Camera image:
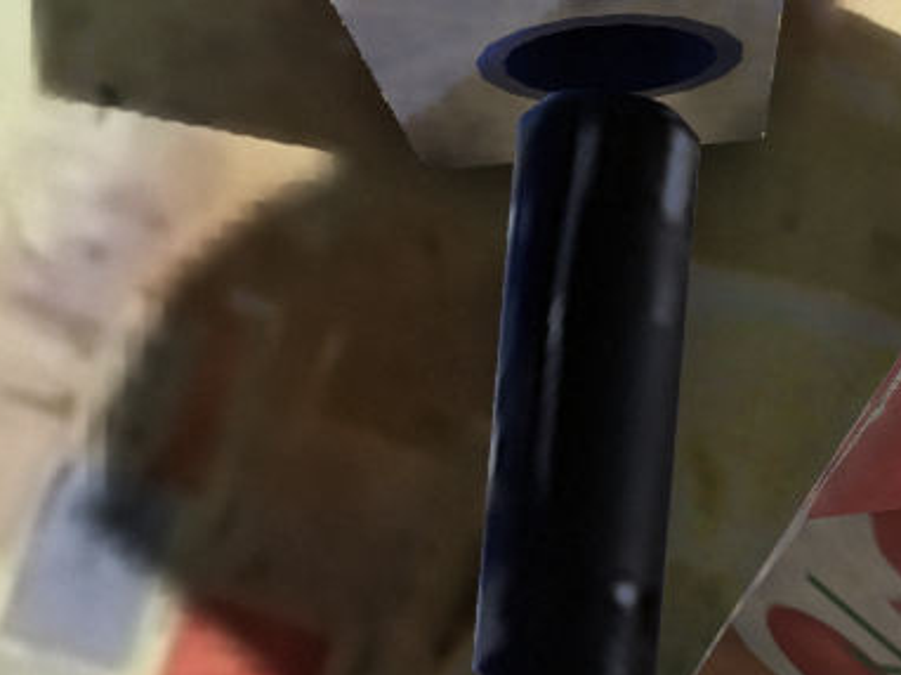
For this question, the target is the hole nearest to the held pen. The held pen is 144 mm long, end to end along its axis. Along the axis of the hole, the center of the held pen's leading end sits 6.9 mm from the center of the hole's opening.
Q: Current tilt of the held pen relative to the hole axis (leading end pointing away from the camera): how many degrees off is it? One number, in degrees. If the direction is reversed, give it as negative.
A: 1

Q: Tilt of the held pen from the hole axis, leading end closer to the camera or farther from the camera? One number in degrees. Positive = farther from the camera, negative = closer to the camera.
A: 1

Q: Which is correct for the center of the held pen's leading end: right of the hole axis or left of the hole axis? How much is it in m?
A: Left, 0.0002 m

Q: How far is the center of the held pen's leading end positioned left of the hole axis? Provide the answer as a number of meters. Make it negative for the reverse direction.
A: 0.0002
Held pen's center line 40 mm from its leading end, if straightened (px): (634,560)
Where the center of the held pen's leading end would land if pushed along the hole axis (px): (606,31)

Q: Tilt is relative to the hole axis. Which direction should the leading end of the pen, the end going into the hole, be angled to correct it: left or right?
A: left

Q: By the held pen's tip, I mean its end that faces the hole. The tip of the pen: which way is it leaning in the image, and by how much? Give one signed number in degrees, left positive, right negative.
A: -8°
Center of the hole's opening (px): (610,61)

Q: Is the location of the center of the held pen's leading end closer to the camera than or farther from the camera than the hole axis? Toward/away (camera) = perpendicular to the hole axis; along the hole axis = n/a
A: Closer
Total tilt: 9 degrees
